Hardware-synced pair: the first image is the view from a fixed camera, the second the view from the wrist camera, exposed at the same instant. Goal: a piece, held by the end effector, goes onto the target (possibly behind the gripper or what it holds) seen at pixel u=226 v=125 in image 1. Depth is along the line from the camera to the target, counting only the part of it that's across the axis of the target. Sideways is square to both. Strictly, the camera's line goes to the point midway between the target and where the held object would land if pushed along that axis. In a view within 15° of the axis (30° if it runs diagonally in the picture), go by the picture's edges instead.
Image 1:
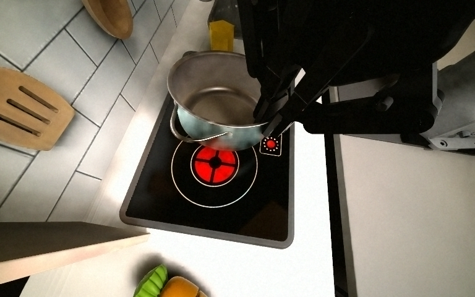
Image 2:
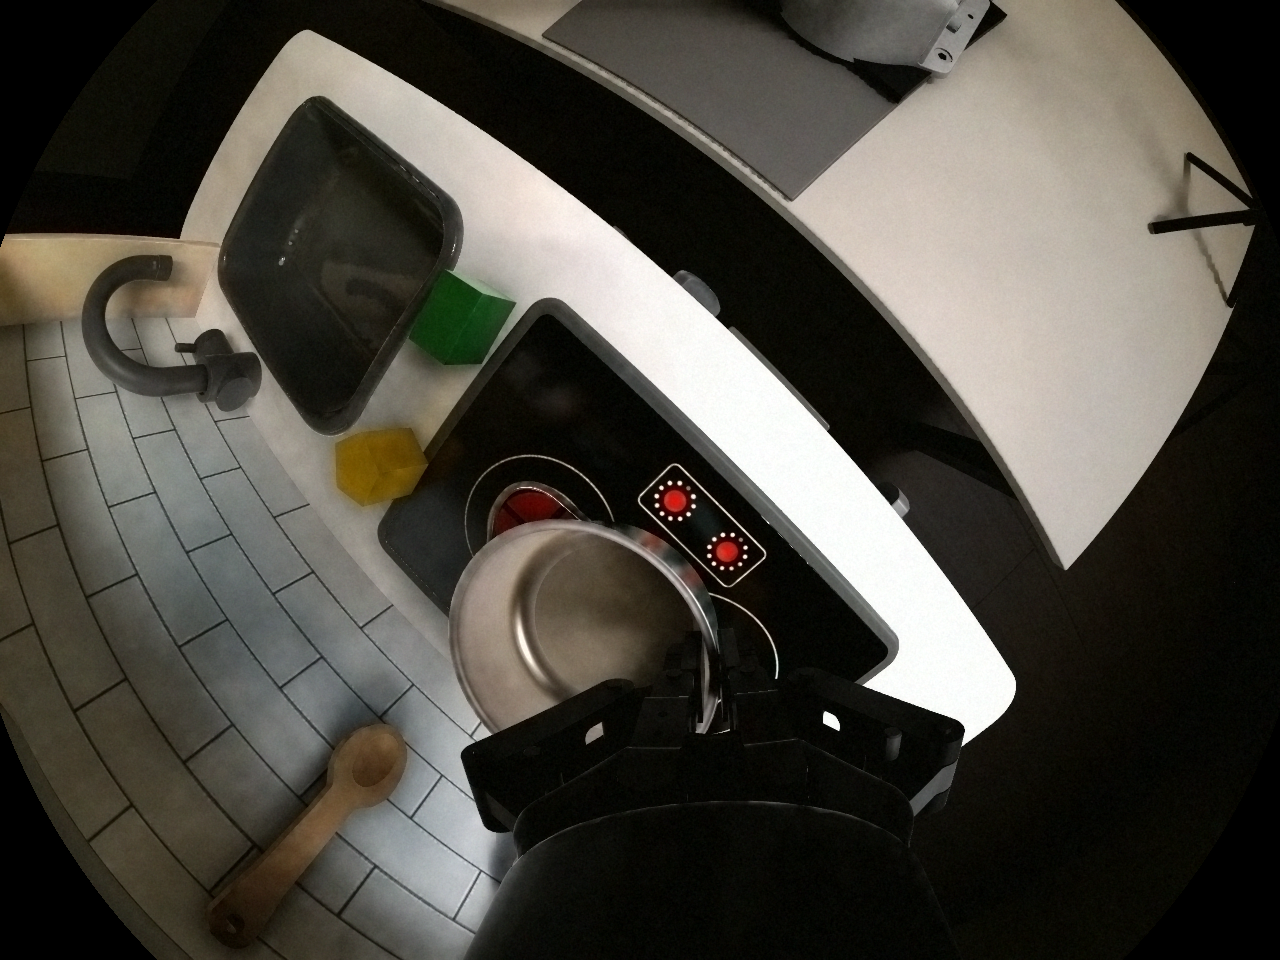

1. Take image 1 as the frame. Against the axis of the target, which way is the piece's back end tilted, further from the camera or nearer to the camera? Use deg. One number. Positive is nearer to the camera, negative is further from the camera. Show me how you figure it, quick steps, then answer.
If it were straight, the piece would be seen about 34° from end-on
It's seen about 44° from end-on
Its back end leans 44 - 34 = 10° further from the camera, so its leading end points nearer to the camera
Answer: -10

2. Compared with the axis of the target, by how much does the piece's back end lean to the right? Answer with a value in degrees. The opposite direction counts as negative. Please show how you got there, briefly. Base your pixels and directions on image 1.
Leading end at (225, 118)
50 mm back along its center line: (230, 84)
If it were straight, that would be at (224, 89)
The difference has a component of 6.2 px to the right
At about 0.99 px/mm, that's 6.2 / 0.99 = 6.3 mm
Its back end leans asin(6.3 / 50) = 7° that way, so its leading end points to the left
Answer: 7

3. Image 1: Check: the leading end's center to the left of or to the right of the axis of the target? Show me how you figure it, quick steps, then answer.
Leading end at (225, 118), target at (226, 125)
Gap along the axis ≈ 21.3 mm
Pushed straight on, it lands at (225, 126)
Its miss has a component of 0.7 px to the left
Scale that way ≈ 0.72 px/mm
Offset = 0.7 / 0.72 = 1.0 mm
Answer: Left

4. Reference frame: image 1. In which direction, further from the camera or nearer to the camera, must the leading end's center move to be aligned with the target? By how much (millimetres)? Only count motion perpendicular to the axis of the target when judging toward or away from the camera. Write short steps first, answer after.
Image 1: leading end at (225, 118), target at (226, 125)
Image 2: leading end at (610, 627), target at (617, 604)
Let g be the gap along the axis, d the offset away from image 1's camera, and s the offset to the right in image 1
s ≈ -1.0 mm
In image 1 it looks 9.5 mm out along the axis: 0.52 g + 0.85 d = 9.5
In image 2 it looks 1.7 mm across the axis (right is positive): -0.99 d + 0.15 s = 1.7
Solving: g = 21.3 mm, d = -1.9 mm
Answer: Further, 1.9 mm
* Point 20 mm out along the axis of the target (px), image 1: (226, 117)
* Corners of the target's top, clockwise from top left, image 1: (187, 52), (291, 68), (288, 242), (123, 216)
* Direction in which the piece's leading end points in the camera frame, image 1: [-0.17, 0.55, 0.82]
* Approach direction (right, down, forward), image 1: [-0.05, 0.40, 0.92]
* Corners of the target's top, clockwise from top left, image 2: (545, 307), (893, 652), (672, 793), (381, 537)
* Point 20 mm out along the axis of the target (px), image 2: (608, 622)
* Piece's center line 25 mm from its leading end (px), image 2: (592, 644)
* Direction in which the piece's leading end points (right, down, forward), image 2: [0.26, -0.03, 0.97]
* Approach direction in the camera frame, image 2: [0.18, -0.23, 0.96]
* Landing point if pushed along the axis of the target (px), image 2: (619, 607)

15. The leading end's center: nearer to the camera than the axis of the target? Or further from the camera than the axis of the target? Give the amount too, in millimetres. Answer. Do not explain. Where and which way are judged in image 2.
Further, 1.3 mm
